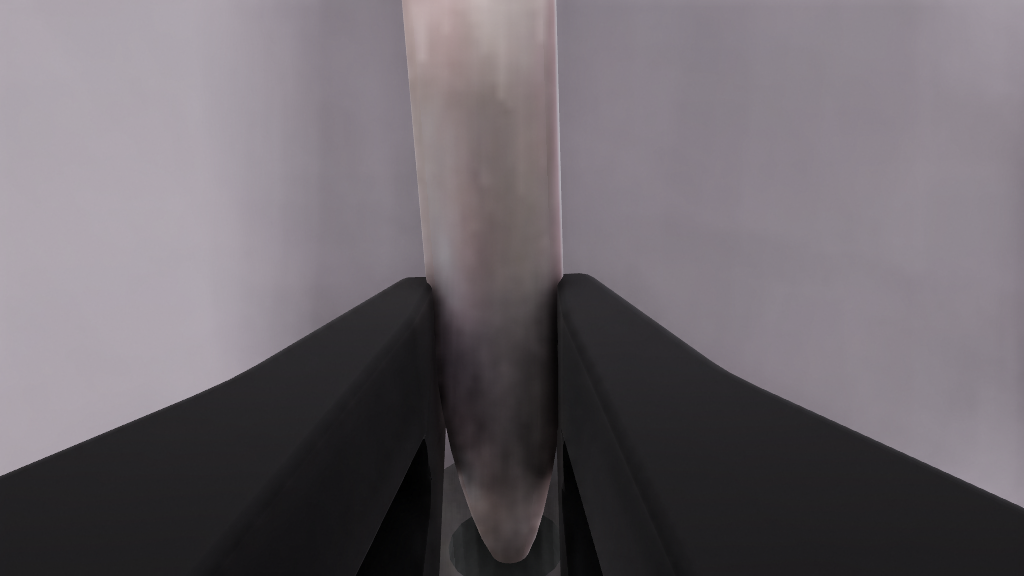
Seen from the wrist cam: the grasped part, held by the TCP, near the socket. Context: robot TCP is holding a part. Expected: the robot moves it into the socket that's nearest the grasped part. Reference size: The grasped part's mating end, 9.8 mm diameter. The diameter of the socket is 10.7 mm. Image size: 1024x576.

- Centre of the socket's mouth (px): [506, 545]
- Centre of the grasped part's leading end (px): [509, 551]
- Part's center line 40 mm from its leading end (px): [485, 122]
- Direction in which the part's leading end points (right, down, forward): [0.04, 0.91, 0.41]
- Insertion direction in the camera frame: [0.04, 0.88, 0.48]
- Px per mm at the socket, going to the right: 10.8
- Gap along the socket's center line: 0.9 mm
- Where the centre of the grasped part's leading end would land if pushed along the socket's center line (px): [510, 558]
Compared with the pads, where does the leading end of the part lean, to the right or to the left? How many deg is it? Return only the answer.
Right, 1°
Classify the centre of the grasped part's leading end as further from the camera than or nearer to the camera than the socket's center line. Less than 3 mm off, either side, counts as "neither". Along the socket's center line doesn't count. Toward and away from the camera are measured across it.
neither
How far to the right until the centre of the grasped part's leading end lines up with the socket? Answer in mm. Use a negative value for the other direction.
-0.3
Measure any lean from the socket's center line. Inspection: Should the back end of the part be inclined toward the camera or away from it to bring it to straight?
The back end should be inclined 4° toward the camera.
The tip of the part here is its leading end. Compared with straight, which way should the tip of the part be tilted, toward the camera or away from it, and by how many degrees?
Away from the camera, 4°
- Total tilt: 4°
